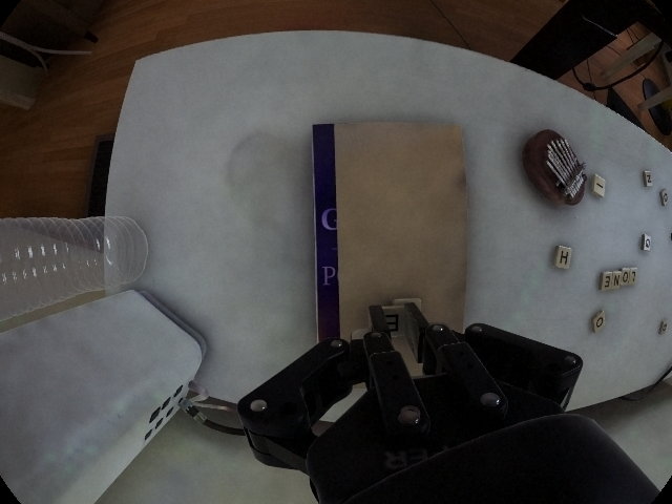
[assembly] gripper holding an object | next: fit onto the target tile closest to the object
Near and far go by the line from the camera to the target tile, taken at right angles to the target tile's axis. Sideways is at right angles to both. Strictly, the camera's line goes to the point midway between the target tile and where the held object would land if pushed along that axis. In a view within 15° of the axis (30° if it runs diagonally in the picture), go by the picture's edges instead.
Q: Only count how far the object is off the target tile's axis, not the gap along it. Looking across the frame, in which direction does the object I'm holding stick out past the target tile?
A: To the left.
